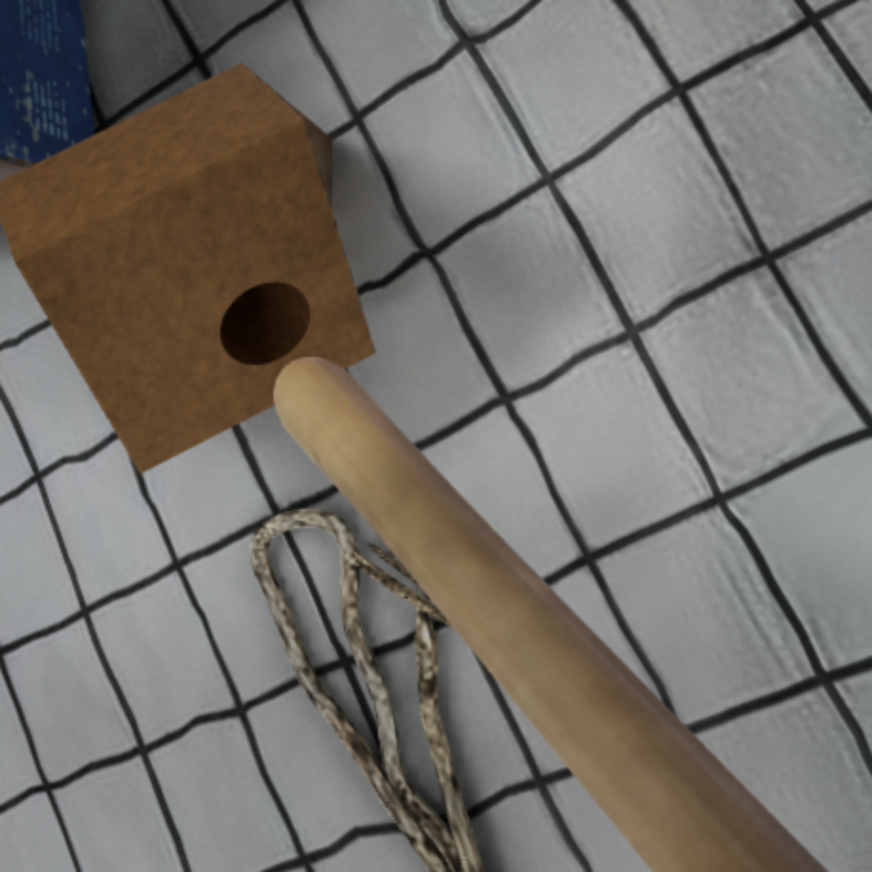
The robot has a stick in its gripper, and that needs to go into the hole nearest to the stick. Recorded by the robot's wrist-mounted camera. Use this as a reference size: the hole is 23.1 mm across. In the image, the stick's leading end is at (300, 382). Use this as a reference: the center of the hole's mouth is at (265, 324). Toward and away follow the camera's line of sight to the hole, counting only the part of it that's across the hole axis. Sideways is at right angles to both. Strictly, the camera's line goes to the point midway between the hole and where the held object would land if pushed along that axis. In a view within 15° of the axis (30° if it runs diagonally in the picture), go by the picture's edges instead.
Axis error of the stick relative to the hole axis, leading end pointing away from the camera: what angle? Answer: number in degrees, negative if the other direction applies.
1
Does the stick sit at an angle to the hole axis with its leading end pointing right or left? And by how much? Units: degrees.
left, 5°
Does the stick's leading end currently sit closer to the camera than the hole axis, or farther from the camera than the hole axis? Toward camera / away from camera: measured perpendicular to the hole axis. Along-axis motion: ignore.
closer
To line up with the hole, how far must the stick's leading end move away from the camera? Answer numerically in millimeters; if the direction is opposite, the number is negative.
6
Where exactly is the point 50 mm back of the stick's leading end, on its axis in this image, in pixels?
(427, 525)
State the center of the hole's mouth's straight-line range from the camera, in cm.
23.5 cm
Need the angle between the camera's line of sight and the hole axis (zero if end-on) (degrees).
38°
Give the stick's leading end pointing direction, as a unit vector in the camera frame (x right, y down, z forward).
[-0.39, -0.50, 0.77]
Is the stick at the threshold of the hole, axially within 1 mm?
no
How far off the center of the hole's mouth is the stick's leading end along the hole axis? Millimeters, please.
30 mm
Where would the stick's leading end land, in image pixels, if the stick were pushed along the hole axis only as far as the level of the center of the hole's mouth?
(251, 311)
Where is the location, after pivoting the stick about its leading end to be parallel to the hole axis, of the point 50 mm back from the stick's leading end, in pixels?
(409, 540)
